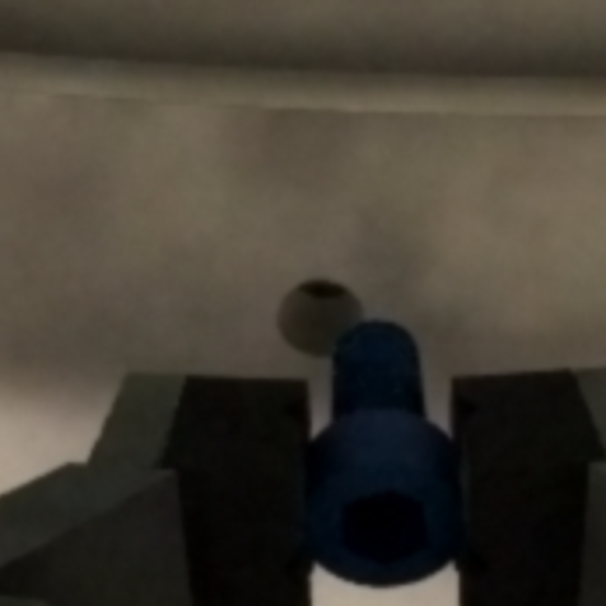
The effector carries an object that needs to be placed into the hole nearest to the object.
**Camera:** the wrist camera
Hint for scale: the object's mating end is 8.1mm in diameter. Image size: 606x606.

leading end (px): (375, 354)
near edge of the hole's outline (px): (320, 282)
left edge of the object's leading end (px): (332, 353)
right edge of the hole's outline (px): (364, 320)
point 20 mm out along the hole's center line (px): (315, 426)
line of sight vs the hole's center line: 29 deg
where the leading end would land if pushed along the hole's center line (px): (374, 315)
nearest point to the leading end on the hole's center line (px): (318, 359)
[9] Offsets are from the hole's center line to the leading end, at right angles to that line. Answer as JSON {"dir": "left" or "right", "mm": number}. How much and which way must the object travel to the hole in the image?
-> {"dir": "left", "mm": 5.4}
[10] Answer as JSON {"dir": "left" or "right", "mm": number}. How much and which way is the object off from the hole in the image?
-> {"dir": "right", "mm": 5.4}
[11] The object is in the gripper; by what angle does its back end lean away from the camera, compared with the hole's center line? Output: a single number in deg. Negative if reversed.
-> -1
